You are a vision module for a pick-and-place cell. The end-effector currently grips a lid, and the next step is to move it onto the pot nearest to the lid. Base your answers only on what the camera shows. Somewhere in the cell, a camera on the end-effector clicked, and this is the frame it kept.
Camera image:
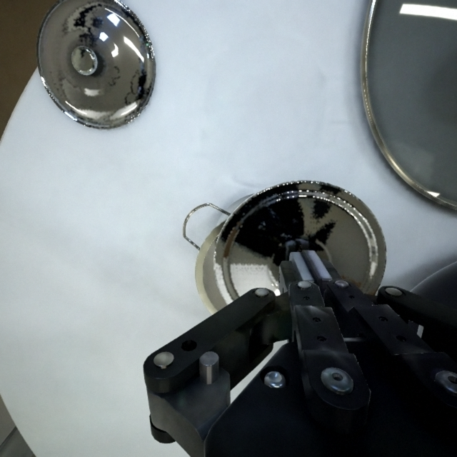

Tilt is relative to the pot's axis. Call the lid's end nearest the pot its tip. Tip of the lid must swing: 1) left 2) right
2

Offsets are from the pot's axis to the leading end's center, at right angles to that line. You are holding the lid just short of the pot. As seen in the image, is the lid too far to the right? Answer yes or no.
Yes

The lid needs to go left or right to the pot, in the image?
Left

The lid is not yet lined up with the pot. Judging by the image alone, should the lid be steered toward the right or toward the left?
Toward the left

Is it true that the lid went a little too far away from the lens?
No

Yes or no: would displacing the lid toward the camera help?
No
